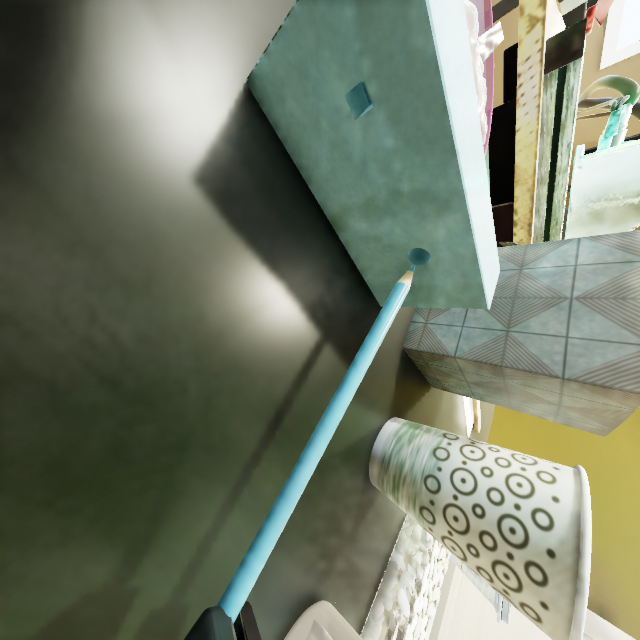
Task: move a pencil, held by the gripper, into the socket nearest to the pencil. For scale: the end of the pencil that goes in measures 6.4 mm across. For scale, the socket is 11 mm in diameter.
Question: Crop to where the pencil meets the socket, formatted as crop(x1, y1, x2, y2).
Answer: crop(370, 230, 470, 330)
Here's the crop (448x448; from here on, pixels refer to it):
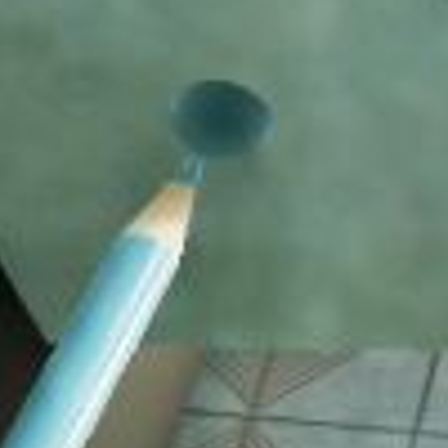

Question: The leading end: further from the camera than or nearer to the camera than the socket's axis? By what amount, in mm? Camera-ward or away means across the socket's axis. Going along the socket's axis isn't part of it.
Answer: 0 mm

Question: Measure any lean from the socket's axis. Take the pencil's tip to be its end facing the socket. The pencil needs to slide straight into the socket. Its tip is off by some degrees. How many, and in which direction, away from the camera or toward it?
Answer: 5 degrees, toward the camera.

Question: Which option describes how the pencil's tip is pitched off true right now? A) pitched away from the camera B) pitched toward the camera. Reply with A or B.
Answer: B

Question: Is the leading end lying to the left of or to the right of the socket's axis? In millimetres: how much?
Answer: 0 mm

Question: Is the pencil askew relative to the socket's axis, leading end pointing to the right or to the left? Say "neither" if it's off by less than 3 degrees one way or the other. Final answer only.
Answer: neither

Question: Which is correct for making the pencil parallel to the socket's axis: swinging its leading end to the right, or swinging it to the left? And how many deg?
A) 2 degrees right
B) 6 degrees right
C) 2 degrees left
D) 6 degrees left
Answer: C

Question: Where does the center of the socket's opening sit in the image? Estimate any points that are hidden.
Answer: [219, 120]

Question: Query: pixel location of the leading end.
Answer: [198, 157]

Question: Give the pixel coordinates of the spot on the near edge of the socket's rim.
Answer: [237, 84]

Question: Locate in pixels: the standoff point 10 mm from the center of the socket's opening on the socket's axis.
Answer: [189, 182]

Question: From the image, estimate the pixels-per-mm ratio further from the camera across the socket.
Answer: 7.0

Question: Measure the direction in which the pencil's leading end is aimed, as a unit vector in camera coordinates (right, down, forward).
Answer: [0.52, -0.80, 0.30]

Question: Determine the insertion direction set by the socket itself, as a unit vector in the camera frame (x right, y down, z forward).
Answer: [0.49, -0.78, 0.39]

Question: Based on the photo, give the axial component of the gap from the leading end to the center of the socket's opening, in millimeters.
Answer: 6

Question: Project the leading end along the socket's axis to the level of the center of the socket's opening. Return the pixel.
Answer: [216, 120]
